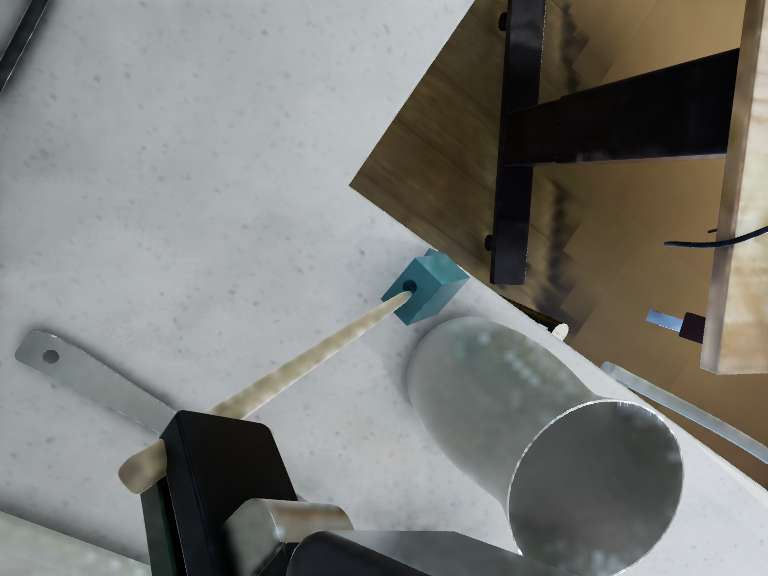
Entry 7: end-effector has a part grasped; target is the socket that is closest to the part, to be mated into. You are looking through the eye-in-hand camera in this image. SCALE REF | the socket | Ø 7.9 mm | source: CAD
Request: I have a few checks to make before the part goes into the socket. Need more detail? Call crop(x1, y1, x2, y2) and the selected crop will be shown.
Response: crop(350, 240, 450, 340)
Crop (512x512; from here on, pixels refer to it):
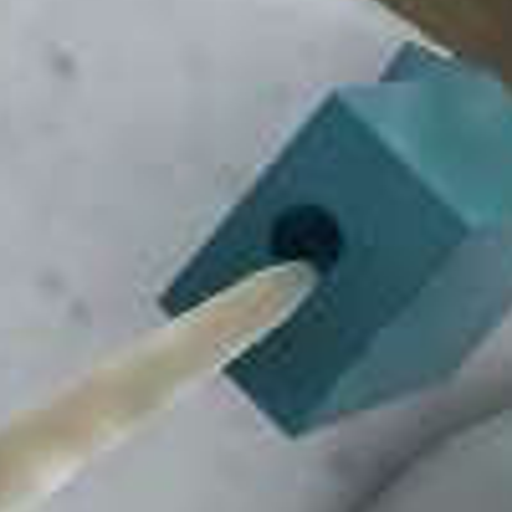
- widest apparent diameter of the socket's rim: 80 px
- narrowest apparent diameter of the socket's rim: 73 px
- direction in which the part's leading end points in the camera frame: [0.27, -0.14, 0.95]
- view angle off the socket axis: 23°
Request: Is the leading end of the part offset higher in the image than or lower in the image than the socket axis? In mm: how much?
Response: lower, 3.0 mm
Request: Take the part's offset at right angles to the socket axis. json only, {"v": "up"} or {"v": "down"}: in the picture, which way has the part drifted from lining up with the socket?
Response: {"v": "down"}
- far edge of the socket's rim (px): [269, 250]
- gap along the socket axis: 2.1 mm
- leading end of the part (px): [305, 273]
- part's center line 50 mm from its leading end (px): [171, 361]
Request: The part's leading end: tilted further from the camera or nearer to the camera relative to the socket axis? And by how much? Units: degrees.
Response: further, 9°
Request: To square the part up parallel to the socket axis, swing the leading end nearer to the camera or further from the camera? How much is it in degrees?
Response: nearer, 9°
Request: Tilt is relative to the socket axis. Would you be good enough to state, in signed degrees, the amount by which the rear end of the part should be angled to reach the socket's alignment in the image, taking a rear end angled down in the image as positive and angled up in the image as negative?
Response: -5°
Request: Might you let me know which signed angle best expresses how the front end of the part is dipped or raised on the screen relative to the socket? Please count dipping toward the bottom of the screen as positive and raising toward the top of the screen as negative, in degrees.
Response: -5°
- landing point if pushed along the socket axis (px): [313, 271]
